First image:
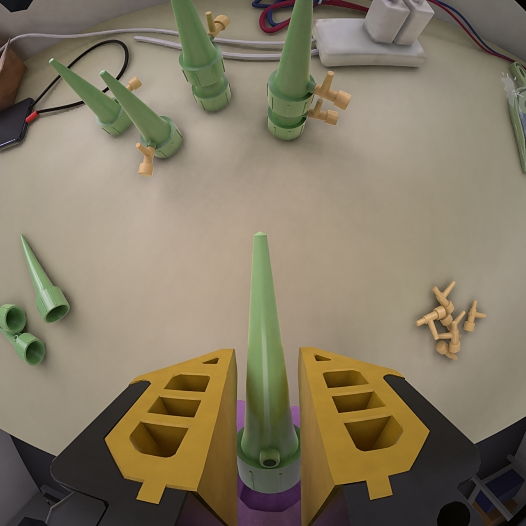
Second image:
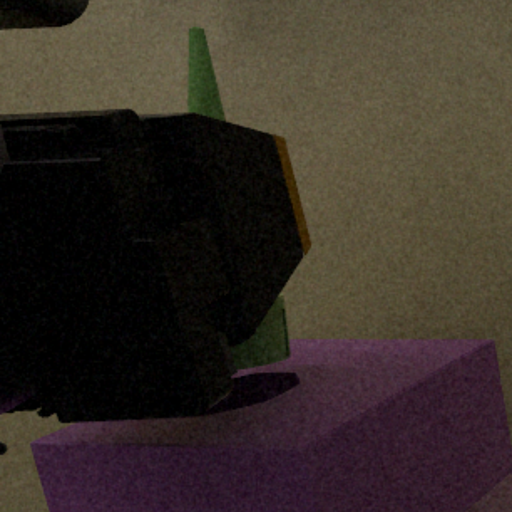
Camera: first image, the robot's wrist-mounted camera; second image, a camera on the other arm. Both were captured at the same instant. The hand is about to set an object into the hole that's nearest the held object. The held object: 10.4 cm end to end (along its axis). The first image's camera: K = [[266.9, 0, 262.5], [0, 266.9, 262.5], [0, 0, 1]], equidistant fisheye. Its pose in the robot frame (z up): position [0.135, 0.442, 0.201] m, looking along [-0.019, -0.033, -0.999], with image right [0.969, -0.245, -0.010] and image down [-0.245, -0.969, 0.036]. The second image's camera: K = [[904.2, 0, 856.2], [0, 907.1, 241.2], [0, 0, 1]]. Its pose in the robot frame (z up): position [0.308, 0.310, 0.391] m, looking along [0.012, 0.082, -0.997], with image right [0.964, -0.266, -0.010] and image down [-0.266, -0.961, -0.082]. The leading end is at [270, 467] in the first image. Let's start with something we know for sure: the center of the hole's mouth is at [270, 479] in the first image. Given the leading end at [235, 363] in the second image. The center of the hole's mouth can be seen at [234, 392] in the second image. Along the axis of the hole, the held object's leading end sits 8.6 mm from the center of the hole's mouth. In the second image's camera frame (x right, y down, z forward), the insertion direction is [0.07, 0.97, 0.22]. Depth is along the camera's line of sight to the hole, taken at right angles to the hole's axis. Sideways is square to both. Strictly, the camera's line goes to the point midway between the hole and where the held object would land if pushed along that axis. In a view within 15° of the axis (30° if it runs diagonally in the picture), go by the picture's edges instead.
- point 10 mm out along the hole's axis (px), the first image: [270, 471]
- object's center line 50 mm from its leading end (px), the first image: [267, 388]
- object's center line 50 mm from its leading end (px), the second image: [217, 203]
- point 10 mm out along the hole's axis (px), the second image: [227, 362]
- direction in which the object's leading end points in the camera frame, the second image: [0.06, 1.00, 0.07]
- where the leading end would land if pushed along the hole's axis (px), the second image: [241, 389]
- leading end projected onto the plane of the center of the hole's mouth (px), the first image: [271, 475]
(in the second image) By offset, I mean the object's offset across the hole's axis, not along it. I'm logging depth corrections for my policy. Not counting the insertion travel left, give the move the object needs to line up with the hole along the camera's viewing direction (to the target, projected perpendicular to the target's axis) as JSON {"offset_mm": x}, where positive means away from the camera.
{"offset_mm": -1.9}
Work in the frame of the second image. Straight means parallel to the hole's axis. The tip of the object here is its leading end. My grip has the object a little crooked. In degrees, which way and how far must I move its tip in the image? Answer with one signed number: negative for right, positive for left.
-5°
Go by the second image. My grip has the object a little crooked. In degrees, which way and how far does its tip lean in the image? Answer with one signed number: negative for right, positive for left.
5°
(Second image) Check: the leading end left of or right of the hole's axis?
right
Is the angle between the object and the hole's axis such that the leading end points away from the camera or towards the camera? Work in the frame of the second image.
towards
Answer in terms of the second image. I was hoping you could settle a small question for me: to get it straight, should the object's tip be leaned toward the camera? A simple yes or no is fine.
No
